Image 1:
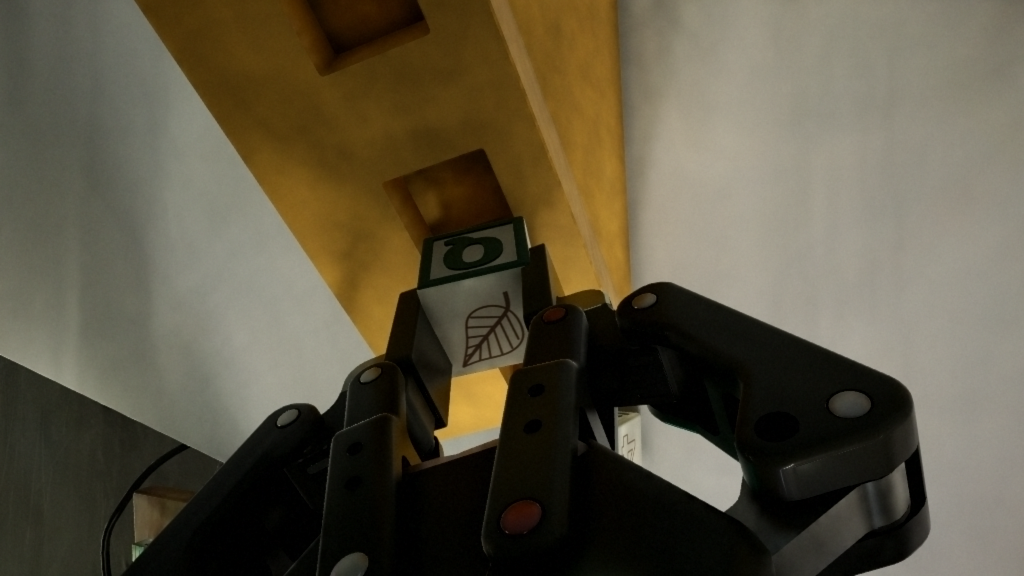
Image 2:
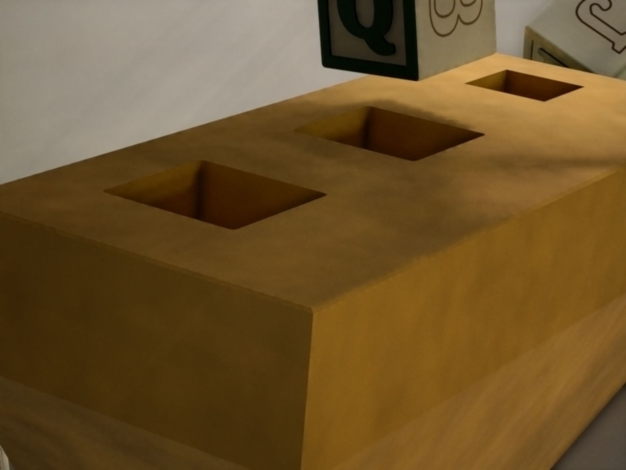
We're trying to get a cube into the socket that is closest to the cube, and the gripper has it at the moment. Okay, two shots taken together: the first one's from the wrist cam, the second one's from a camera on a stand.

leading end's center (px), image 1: [484, 269]
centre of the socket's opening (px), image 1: [453, 211]
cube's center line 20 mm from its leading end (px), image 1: [486, 304]
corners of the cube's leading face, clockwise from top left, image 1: [421, 237], [523, 213], [544, 300], [449, 321]
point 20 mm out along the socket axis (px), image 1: [447, 248]
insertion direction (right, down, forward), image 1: [0.03, -0.60, 0.80]
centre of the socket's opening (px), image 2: [389, 132]
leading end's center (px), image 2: [409, 61]
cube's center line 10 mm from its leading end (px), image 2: [407, 20]
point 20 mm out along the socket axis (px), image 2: [397, 48]
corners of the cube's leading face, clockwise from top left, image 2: [320, 68], [400, 41], [498, 54], [418, 83]
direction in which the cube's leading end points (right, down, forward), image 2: [0.07, 0.94, 0.32]
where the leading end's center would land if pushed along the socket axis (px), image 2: [404, 116]
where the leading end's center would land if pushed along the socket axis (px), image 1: [487, 244]
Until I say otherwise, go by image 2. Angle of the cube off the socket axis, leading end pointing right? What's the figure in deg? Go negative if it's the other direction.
8
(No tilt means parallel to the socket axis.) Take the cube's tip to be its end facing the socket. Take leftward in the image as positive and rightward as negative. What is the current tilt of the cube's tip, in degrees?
-8°
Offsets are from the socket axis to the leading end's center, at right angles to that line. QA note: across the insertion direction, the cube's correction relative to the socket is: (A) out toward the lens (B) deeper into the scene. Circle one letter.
A
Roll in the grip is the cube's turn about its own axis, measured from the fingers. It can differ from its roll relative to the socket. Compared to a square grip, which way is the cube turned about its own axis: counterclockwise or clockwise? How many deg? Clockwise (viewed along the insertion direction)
8° clockwise
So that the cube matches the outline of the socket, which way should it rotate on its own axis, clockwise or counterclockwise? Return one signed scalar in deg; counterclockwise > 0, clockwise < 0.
8
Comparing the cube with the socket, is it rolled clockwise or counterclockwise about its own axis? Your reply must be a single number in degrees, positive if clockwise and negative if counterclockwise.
8
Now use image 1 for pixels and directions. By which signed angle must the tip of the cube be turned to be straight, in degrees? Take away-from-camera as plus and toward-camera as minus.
-8°
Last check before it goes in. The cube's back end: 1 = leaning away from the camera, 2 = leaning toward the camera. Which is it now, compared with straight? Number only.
2
